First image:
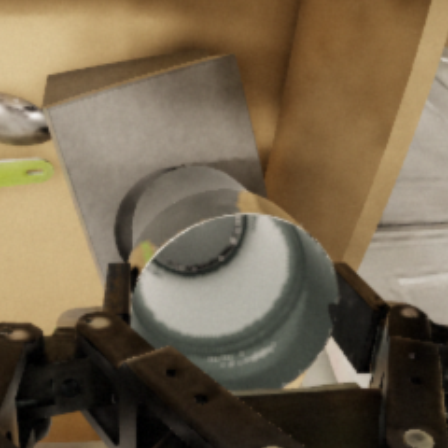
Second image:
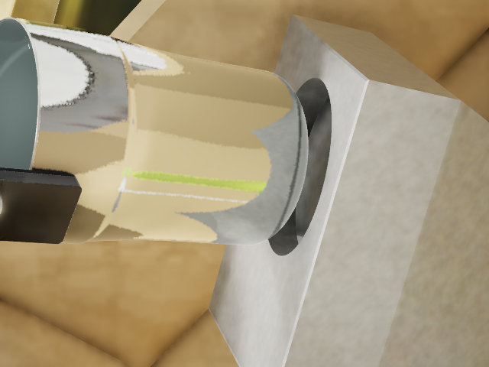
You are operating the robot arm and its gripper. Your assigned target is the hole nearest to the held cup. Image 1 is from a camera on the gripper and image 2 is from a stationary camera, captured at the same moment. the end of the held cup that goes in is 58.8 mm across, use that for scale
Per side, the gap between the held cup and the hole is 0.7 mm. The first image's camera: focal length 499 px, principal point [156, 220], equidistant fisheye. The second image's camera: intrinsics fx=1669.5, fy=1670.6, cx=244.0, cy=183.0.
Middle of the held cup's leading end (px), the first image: [191, 222]
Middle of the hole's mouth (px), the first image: [173, 226]
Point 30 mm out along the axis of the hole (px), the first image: [195, 244]
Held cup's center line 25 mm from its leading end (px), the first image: [200, 239]
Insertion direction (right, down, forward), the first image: [-0.30, -0.25, 0.92]
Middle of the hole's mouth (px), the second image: [297, 166]
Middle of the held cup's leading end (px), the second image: [271, 160]
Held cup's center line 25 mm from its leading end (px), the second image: [205, 152]
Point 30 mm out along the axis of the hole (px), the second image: [211, 148]
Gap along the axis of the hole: 6.6 mm
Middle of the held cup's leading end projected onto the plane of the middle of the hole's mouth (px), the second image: [289, 163]
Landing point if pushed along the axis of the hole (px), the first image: [187, 218]
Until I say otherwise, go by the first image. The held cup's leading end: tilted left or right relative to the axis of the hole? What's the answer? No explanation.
Right
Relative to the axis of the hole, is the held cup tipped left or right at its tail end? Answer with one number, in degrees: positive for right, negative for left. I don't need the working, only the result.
-13
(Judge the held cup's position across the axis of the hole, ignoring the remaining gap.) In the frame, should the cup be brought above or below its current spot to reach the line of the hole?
Below
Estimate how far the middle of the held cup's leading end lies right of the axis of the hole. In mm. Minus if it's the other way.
+7.2
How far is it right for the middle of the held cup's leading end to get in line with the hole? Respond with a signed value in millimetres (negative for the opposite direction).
-7.2
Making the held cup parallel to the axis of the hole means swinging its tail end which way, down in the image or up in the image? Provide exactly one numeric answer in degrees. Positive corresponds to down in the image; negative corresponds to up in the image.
-2
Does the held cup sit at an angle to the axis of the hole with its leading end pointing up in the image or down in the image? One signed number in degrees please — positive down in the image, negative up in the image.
-2
